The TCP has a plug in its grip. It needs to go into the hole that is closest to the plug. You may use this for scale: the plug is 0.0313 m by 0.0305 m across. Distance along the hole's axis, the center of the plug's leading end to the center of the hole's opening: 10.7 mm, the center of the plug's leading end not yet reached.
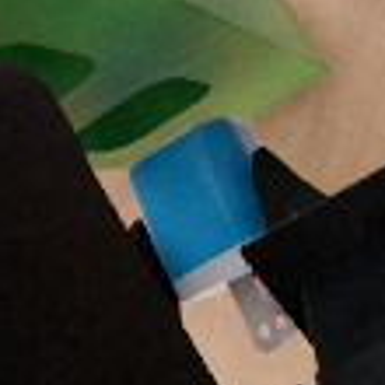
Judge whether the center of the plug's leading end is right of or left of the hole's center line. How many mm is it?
right, 7.7 mm
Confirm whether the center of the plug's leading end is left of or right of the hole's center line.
right
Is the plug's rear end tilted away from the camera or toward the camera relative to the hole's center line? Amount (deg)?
toward, 2°
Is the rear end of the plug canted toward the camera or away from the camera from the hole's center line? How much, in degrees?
toward, 2°
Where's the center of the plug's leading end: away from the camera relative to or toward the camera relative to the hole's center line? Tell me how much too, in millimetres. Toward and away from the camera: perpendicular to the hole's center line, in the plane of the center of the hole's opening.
Unclear from this view: probably between 8.0 mm toward and 6.0 mm away. I'd look again from closer, or from another side.
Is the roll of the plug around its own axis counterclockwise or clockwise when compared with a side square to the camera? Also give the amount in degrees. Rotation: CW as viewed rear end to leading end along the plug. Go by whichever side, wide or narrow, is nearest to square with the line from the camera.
counterclockwise, 19°
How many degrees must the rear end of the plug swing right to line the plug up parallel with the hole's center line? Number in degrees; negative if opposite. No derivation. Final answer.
1
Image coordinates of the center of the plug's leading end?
[186, 142]
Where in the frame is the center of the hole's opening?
[139, 117]
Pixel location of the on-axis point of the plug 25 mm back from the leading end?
[230, 235]
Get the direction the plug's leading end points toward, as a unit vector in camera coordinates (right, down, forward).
[-0.42, -0.81, 0.41]
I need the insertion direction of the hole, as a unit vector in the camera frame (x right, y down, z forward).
[-0.45, -0.81, 0.37]
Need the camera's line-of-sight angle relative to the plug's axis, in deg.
76°
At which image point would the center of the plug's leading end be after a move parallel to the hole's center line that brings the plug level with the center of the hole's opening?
[167, 106]
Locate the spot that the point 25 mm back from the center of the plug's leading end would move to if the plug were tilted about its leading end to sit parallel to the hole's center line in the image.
[232, 234]
